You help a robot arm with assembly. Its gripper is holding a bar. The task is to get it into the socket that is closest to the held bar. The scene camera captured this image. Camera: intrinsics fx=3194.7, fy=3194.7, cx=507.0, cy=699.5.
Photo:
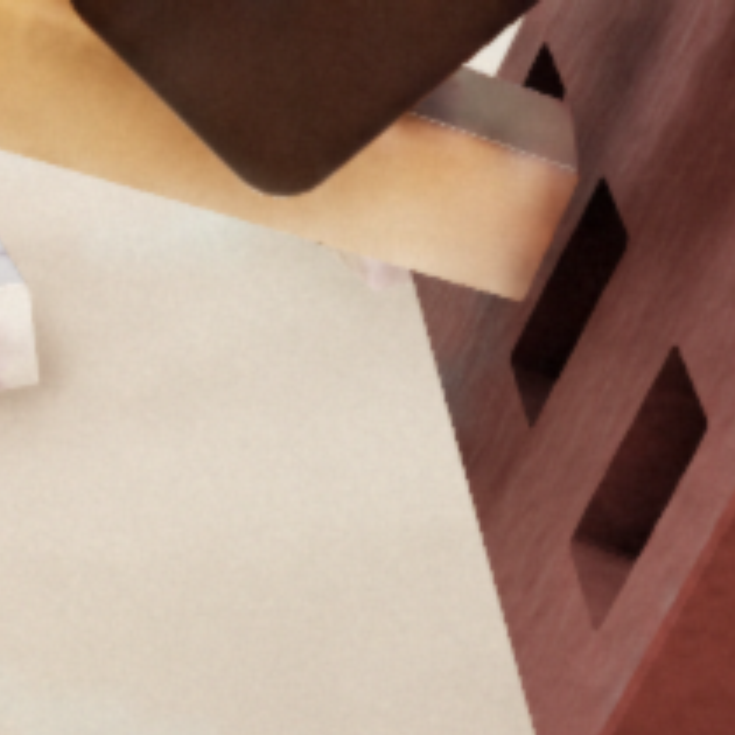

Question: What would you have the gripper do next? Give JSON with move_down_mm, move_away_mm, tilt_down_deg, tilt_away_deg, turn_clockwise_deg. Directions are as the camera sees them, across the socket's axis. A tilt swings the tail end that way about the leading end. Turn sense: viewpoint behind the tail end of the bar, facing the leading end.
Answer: {"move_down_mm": 5.7, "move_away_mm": -1.5, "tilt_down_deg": -5, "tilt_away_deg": -2, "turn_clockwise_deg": -13}
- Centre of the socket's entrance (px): [567, 301]
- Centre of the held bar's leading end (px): [550, 204]
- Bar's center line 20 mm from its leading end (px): [275, 117]
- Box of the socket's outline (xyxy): [507, 172, 631, 432]
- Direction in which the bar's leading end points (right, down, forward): [0.93, 0.25, 0.28]
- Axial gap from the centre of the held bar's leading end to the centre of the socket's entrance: 3.3 mm
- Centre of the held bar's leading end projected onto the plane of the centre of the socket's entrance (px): [592, 221]
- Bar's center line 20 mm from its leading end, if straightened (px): [285, 94]
